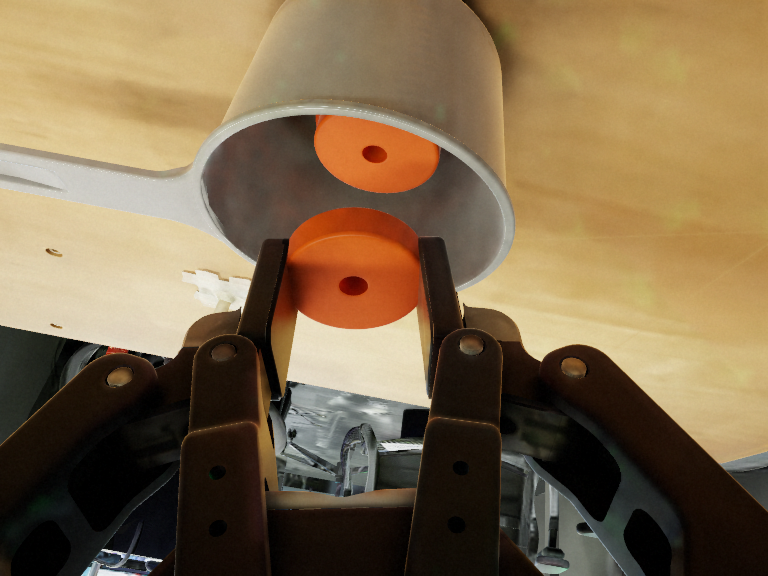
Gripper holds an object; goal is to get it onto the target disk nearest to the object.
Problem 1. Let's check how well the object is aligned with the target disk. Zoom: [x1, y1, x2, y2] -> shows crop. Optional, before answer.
[210, 10, 550, 350]
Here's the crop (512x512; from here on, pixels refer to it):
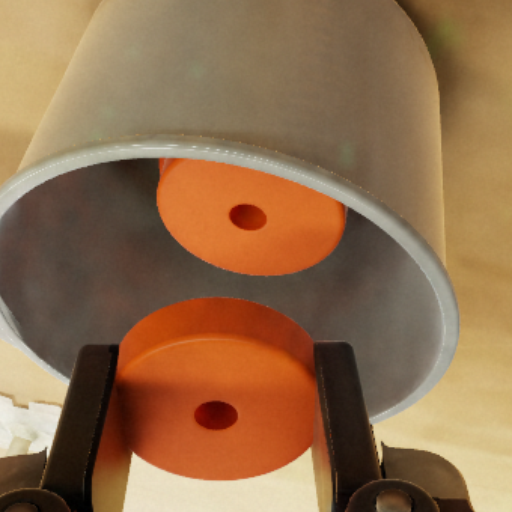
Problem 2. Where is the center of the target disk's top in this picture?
[250, 217]
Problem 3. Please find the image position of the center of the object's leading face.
[219, 374]
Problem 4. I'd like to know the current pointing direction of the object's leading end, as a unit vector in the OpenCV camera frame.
[-0.02, -0.75, 0.66]
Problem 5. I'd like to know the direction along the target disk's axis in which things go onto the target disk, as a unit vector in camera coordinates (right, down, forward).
[0.14, -0.87, 0.47]
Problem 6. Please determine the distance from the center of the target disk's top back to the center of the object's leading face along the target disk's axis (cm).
3.45
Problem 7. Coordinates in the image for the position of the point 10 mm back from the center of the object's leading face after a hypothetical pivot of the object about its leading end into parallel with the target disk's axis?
[209, 424]
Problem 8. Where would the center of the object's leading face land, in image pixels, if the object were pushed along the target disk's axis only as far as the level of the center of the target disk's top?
[248, 225]
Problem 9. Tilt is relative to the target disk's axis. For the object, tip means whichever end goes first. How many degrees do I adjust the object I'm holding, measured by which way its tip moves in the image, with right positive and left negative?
7°
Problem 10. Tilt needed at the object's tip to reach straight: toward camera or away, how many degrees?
Toward, 14°
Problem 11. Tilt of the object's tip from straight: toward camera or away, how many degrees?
Away, 14°
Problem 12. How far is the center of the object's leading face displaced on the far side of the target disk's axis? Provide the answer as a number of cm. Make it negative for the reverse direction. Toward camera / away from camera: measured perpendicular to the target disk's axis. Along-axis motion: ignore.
+0.25
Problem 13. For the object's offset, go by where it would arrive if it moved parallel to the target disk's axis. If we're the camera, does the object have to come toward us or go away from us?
toward us
